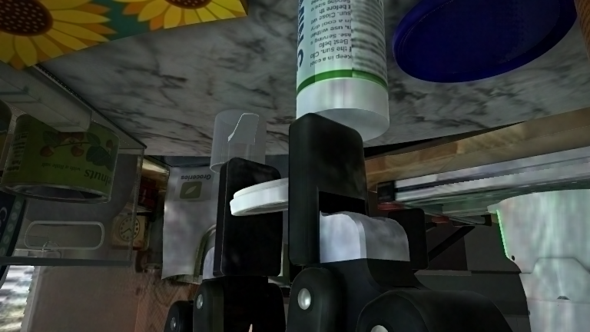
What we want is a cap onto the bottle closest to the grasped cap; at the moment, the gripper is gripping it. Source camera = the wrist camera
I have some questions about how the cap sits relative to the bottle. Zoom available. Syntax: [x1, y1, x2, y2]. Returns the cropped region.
[130, 0, 440, 310]
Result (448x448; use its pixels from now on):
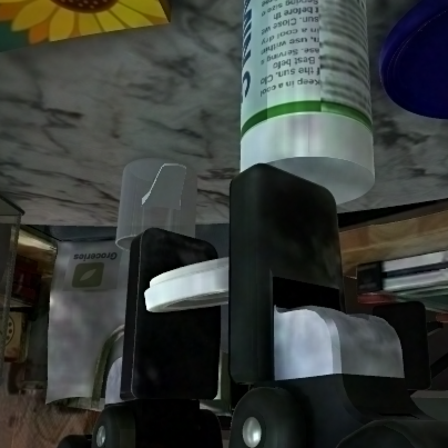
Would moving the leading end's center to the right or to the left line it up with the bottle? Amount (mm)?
17.2 mm right
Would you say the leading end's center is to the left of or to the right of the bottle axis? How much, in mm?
17.2 mm left
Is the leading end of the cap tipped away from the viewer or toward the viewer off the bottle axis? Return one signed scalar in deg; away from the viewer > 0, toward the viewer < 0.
-5
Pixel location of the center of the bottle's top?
(306, 186)
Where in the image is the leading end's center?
(225, 269)
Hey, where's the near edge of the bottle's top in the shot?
(312, 156)
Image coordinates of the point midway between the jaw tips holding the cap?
(225, 211)
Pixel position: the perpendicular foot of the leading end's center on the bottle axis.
(308, 271)
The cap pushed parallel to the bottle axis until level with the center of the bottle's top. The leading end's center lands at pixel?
(227, 184)
